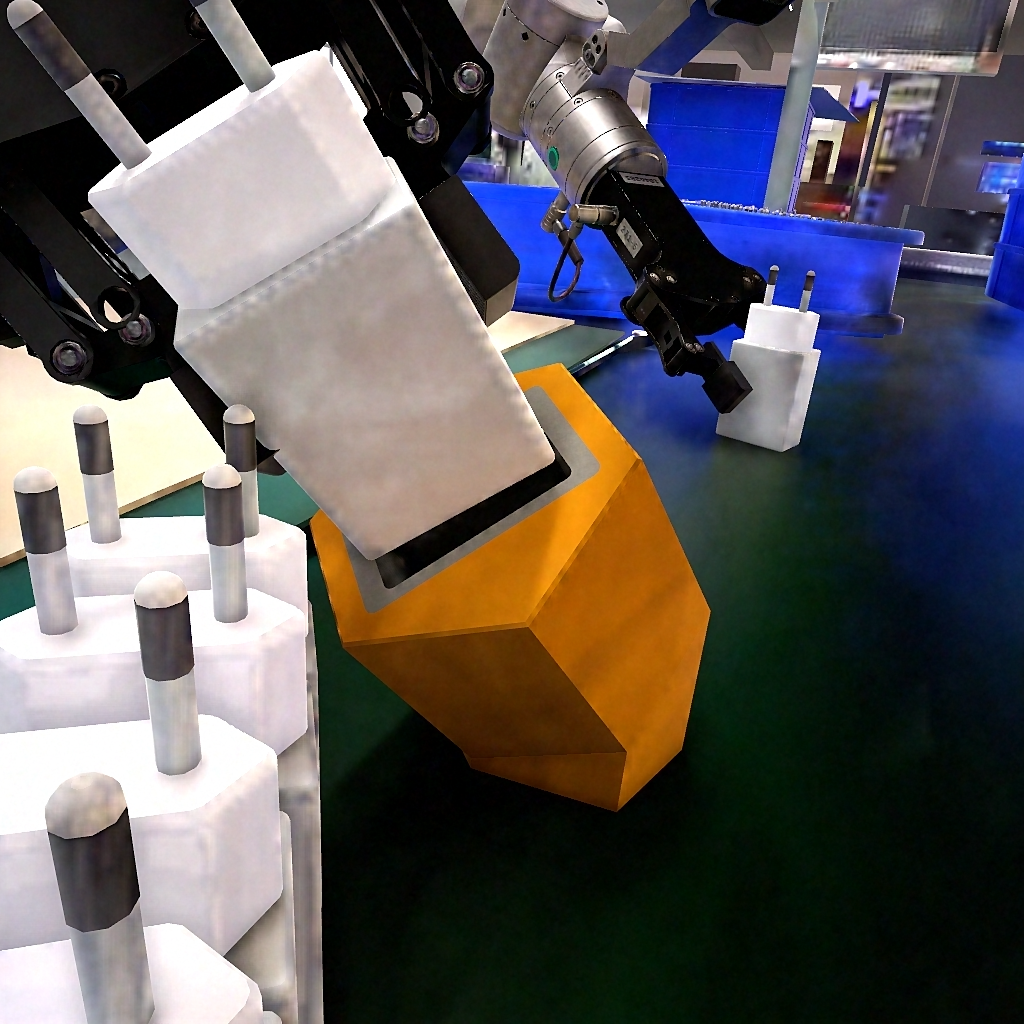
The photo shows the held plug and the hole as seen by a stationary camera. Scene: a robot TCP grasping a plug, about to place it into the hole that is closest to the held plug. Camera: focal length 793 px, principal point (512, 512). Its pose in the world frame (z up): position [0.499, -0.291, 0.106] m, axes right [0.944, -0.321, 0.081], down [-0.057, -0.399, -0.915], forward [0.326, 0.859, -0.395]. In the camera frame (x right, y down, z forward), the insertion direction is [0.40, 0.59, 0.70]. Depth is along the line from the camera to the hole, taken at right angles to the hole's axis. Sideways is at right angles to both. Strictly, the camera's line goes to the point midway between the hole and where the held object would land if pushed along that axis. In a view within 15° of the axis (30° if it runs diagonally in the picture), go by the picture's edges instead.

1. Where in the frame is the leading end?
(449, 475)

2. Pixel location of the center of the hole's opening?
(458, 492)

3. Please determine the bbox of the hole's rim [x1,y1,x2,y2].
[357, 402, 574, 592]

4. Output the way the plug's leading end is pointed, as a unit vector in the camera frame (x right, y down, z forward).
[0.41, 0.62, 0.67]

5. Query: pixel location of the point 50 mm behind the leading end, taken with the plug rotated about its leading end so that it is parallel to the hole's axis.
(280, 243)

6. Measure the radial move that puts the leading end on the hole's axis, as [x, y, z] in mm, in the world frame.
[-0.3, -0.5, -0.4]

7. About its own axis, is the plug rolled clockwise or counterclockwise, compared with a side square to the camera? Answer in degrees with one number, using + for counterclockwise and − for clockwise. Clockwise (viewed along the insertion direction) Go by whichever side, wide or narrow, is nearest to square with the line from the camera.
-10.3

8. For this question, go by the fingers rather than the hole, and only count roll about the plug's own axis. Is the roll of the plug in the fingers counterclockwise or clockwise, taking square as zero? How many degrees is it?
clockwise, 11.2 degrees

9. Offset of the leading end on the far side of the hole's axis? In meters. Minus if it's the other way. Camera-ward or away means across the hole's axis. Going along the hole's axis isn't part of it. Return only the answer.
0.0005

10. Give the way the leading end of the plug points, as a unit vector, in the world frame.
[0.57, 0.19, -0.80]

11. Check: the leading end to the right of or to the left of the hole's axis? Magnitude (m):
right, 0.0005 m

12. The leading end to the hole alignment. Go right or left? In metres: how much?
left, 0.0005 m

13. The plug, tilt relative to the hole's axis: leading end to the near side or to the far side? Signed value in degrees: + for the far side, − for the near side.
-2.4

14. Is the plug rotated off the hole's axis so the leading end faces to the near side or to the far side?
near side

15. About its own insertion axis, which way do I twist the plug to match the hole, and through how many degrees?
Counterclockwise, through 5.1 degrees.
